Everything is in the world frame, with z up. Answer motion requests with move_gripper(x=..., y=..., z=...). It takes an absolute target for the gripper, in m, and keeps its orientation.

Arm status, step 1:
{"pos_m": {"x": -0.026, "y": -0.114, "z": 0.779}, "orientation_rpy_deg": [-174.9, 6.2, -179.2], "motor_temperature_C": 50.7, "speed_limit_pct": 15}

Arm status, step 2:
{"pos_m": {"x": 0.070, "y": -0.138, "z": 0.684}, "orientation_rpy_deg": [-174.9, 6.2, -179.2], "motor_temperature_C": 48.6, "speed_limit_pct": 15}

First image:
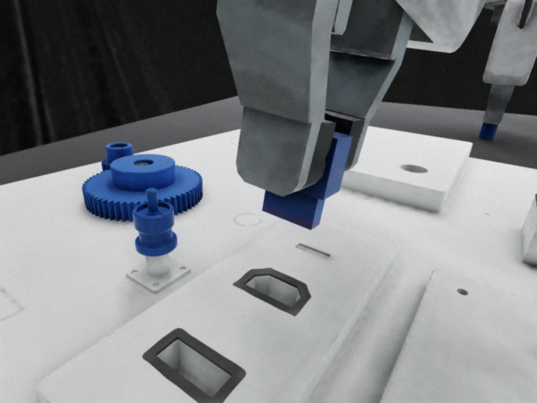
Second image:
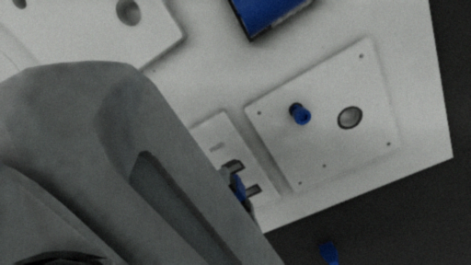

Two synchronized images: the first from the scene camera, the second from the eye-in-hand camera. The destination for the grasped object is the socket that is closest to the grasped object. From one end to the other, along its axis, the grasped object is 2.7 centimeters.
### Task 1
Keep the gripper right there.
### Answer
move_gripper(x=0.070, y=-0.138, z=0.684)

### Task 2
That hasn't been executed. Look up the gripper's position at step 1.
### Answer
{"x": -0.026, "y": -0.114, "z": 0.779}
